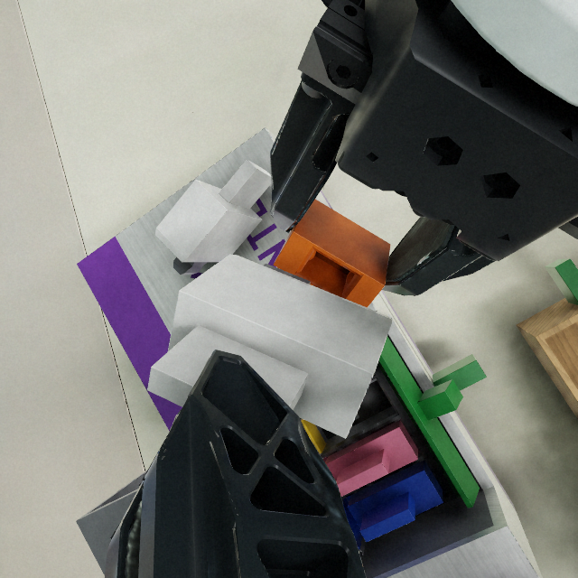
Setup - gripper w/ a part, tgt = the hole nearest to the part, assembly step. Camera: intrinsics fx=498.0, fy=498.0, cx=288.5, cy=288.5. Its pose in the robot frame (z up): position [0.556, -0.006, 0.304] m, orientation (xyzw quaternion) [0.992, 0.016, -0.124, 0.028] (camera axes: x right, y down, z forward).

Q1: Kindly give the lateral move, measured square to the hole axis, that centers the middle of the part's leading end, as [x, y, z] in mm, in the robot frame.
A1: [9.6, -3.7, -2.1]
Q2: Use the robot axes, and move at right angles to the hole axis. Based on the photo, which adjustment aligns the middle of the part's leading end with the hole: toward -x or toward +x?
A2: +x
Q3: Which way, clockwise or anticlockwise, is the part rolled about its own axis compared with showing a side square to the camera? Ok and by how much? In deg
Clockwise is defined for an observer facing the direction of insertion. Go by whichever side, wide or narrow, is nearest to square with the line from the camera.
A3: 24° anticlockwise
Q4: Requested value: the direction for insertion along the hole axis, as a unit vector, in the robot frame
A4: [0.00, 0.49, -0.87]
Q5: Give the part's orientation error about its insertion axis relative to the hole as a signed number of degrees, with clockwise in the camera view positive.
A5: -14°
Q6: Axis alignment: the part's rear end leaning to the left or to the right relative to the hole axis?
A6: Left
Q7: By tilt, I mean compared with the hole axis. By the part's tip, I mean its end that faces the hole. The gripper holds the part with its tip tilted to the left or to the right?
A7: The tip is tilted to the right.
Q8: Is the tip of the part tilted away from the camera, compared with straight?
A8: Yes
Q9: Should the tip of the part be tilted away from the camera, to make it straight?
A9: No
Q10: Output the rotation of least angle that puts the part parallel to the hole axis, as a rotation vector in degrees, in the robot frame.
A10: [10, 5, 3]
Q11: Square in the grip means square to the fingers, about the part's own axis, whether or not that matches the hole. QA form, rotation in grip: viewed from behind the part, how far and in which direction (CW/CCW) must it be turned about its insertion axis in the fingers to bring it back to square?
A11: 13° CW
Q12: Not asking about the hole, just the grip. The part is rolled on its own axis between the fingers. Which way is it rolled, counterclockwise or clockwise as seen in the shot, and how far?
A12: Counterclockwise, 13°
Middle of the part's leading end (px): (287, 280)
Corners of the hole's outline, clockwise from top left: (312, 249), (359, 275), (342, 298), (297, 273)
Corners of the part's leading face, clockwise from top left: (270, 262), (310, 278), (304, 298), (265, 282)
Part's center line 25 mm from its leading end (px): (253, 317)
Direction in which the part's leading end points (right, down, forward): [0.33, -0.37, 0.87]
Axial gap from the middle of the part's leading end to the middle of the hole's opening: 11.2 mm
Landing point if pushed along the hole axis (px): (296, 261)
